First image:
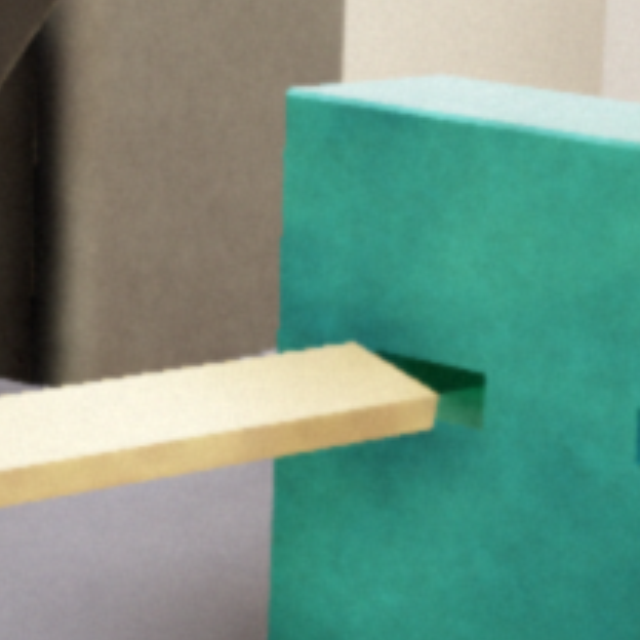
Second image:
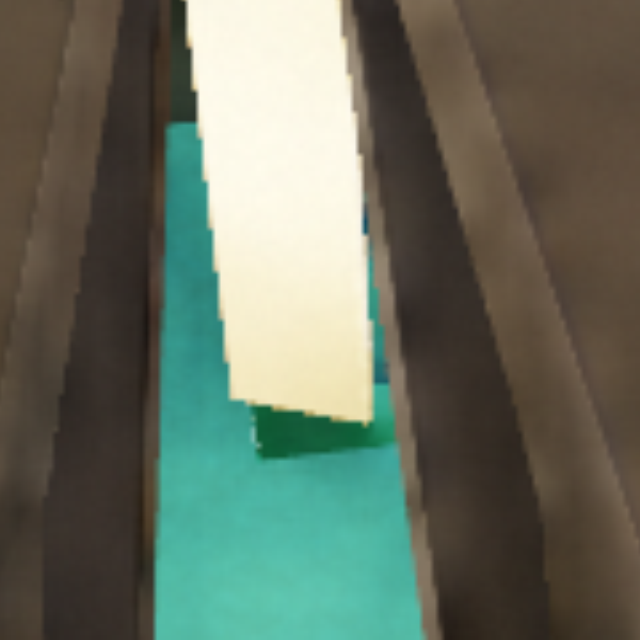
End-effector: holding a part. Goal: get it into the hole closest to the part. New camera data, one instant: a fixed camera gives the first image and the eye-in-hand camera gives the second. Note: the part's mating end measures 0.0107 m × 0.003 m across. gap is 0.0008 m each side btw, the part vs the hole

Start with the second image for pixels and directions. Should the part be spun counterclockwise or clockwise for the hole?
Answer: Counterclockwise

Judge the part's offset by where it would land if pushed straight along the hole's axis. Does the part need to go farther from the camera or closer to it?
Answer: Farther from the camera, by 1.5 mm.

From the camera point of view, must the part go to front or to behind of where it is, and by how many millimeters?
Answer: To behind, 1.5 mm

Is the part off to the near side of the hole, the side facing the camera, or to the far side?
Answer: near

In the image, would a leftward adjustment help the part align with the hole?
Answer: No

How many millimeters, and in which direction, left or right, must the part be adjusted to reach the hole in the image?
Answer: 2.0 mm, right

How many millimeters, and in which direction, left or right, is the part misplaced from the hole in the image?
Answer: 2.0 mm, left
